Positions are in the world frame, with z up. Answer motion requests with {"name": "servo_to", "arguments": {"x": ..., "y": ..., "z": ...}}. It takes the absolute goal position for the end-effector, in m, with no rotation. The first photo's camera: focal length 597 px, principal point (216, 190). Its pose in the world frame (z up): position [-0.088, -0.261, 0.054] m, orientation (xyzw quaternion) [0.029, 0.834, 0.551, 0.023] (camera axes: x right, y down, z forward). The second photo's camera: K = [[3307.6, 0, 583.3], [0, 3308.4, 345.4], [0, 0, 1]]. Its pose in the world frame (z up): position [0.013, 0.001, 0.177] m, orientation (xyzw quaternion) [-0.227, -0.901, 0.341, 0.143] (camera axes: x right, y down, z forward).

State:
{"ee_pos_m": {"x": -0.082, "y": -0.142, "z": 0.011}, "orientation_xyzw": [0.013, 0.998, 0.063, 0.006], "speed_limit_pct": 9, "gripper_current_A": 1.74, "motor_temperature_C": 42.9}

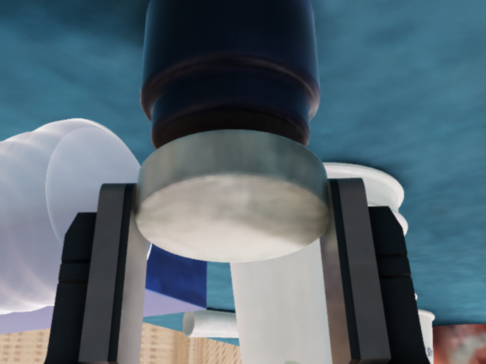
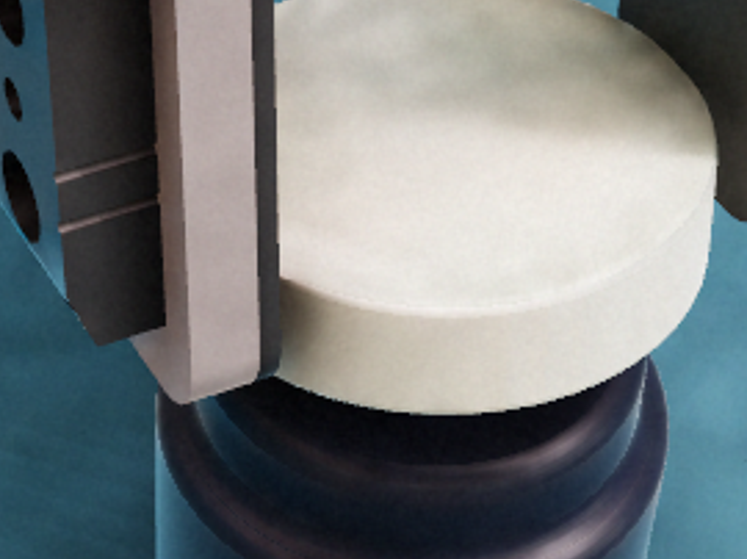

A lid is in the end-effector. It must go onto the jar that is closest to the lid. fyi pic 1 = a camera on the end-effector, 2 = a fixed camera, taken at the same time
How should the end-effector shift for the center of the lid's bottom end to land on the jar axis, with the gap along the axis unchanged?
{"name": "servo_to", "arguments": {"x": -0.082, "y": -0.142, "z": 0.011}}
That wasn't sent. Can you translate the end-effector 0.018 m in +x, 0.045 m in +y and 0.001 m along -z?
{"name": "servo_to", "arguments": {"x": -0.064, "y": -0.097, "z": 0.010}}
